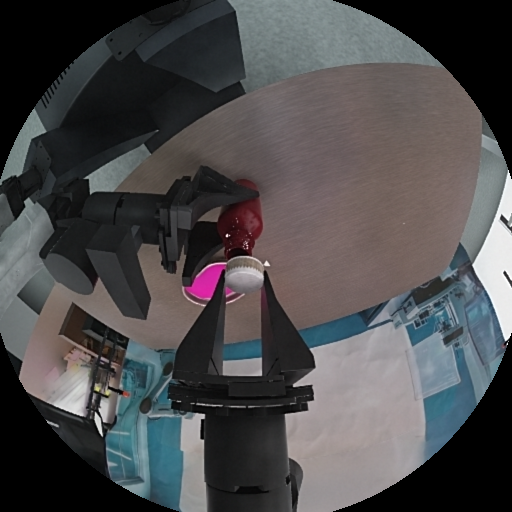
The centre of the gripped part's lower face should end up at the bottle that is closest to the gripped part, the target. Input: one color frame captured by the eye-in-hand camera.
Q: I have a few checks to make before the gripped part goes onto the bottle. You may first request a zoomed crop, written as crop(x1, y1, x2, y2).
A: crop(190, 190, 300, 300)
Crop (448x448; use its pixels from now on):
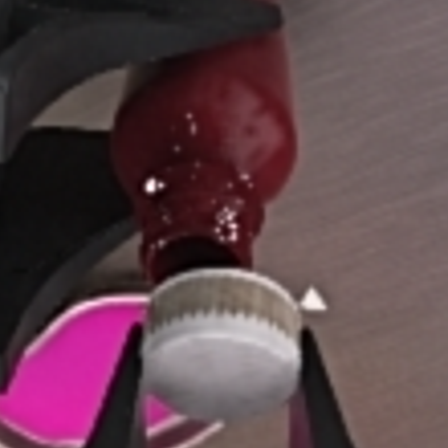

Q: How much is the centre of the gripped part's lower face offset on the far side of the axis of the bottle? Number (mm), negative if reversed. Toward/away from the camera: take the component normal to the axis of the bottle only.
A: -15

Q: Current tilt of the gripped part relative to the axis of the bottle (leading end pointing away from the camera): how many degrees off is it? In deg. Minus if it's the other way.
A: -3

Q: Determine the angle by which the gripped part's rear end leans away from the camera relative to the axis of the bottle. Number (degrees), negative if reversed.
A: 3

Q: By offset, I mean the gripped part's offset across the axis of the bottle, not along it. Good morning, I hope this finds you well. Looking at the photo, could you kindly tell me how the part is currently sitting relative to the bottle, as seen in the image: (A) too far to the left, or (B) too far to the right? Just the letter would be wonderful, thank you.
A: B
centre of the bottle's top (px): (194, 270)
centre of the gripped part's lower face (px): (221, 320)
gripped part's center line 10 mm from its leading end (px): (219, 361)
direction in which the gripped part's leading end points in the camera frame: [-0.01, -0.74, 0.68]
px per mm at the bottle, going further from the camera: 3.0
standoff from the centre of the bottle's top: 28 mm
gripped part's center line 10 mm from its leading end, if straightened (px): (220, 360)
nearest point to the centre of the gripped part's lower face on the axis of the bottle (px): (189, 365)
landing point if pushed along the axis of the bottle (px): (224, 224)
